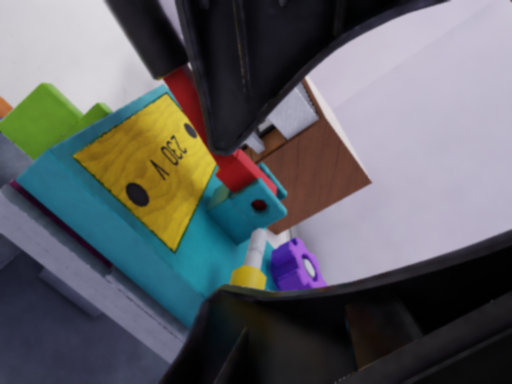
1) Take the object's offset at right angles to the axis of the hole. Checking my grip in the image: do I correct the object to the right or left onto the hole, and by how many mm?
Left, 3 mm
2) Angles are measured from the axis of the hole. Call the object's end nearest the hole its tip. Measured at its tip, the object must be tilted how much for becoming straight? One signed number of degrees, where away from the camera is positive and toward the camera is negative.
+2°
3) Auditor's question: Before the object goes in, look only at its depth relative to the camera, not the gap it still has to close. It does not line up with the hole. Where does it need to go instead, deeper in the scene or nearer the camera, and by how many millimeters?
Nearer the camera, 2 mm
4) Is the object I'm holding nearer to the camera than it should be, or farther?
It's farther than it should be.
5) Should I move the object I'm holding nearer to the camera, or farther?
I should move it nearer.
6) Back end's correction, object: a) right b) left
a
